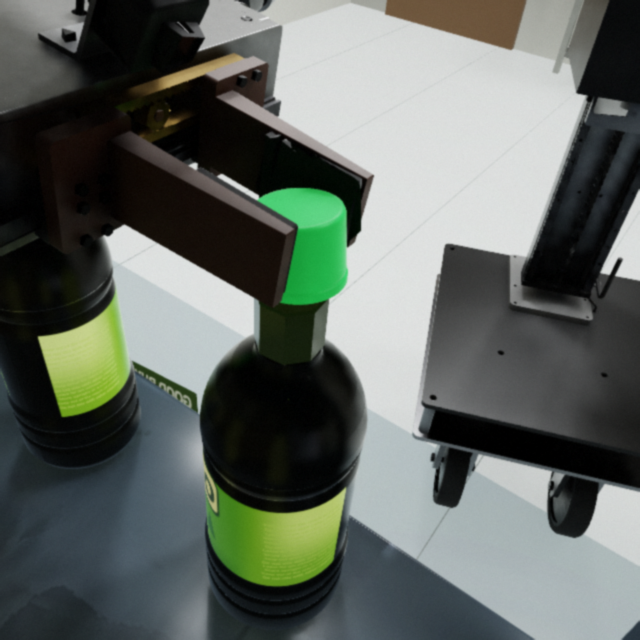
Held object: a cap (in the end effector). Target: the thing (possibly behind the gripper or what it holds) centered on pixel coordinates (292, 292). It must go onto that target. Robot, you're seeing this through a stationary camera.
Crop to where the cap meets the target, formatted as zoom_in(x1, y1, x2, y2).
zoom_in(210, 170, 380, 340)
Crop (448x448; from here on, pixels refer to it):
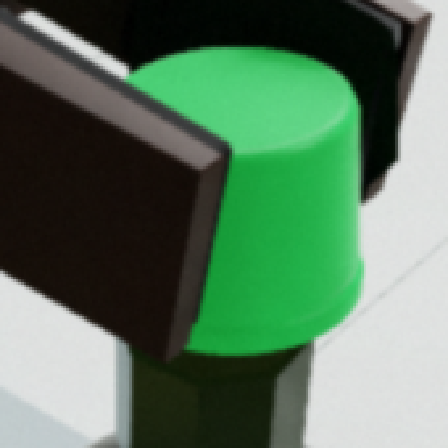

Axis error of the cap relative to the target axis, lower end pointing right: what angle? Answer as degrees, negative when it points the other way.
4.9

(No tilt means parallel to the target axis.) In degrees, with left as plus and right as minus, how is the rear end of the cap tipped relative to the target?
+4.9°

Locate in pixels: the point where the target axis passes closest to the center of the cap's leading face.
x=219, y=279

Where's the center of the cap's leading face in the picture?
x=238, y=284

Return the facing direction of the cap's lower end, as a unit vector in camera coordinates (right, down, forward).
[0.01, 0.80, 0.60]

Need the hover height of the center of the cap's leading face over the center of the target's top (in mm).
6.7 mm

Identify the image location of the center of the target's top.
x=216, y=322

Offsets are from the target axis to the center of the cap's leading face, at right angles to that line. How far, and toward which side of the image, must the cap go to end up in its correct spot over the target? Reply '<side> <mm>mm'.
left 2.4mm

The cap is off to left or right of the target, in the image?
Right

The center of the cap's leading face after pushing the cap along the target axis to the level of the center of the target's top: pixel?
x=235, y=327

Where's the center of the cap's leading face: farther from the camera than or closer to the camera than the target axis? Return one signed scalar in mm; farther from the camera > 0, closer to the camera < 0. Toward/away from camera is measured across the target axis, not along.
-0.6

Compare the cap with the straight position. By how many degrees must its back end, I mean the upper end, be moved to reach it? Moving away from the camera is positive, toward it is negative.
-4.8°

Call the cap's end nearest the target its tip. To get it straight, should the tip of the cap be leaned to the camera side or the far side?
Lean it 4.8° to the far side.
